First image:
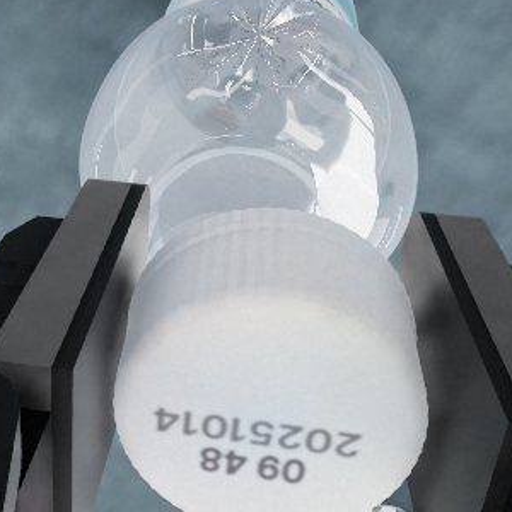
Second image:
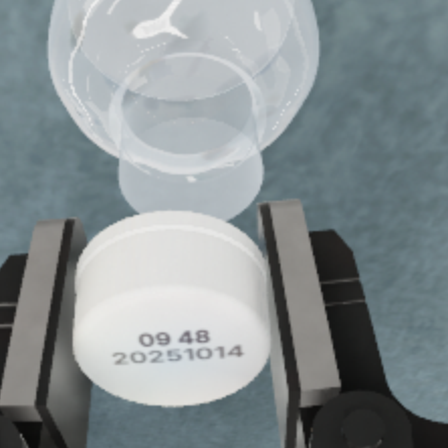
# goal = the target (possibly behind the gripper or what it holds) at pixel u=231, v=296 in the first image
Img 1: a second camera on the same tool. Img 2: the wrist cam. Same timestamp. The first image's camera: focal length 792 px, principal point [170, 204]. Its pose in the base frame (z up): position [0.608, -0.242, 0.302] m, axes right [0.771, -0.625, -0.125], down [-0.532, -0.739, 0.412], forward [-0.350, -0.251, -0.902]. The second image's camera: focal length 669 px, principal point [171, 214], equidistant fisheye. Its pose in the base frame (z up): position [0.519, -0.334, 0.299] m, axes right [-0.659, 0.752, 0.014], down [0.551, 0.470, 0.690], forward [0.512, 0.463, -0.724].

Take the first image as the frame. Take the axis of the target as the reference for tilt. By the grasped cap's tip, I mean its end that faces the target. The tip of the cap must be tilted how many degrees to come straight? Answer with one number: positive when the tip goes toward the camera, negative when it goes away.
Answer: -2°

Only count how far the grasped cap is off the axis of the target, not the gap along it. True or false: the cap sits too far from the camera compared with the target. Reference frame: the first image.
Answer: False

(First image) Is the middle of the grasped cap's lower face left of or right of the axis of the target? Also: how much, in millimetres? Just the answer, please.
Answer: Right, 4.6 mm

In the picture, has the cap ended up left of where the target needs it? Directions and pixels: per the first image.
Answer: No

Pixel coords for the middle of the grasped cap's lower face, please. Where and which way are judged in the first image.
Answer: [268, 332]

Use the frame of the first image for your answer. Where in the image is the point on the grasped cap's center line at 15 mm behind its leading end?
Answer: [266, 428]

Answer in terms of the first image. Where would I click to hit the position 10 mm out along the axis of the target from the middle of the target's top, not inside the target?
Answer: [227, 339]

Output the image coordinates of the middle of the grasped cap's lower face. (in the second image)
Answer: [171, 281]

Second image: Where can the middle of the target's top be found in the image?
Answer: [191, 177]

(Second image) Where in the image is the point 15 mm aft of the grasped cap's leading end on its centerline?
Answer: [172, 358]

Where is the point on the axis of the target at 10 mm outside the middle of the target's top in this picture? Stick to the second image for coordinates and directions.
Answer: [193, 217]

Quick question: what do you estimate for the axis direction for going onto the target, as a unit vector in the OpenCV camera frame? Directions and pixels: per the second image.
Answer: [-0.01, -0.69, 0.72]

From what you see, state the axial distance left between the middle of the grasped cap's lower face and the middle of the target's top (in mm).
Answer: 17.3 mm

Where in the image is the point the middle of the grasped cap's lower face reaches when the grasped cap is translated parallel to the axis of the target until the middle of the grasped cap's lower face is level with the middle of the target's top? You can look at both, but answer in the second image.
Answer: [170, 206]

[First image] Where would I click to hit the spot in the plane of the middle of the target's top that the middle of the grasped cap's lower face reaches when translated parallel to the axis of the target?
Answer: [269, 257]
